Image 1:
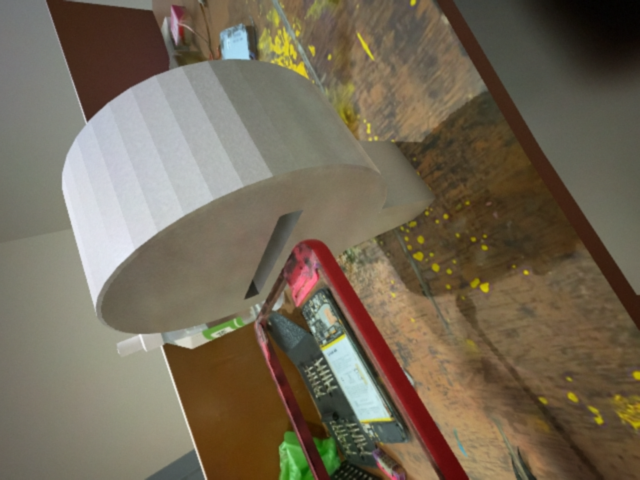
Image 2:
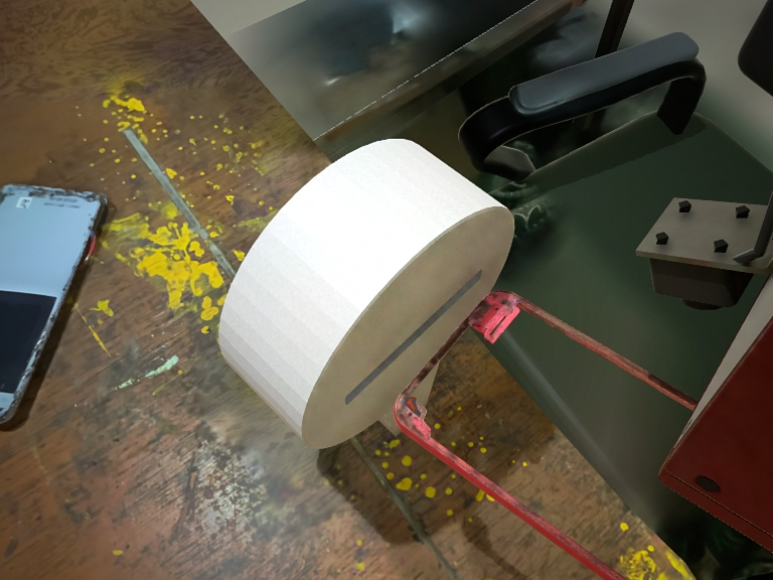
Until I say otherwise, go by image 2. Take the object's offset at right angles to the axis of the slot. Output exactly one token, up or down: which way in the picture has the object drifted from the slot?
up

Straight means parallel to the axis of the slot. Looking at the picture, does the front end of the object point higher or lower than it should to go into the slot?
lower

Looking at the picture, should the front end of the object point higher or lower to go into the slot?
higher

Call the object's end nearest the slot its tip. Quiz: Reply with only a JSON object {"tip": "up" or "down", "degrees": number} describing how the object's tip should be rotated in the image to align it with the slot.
{"tip": "up", "degrees": 7}
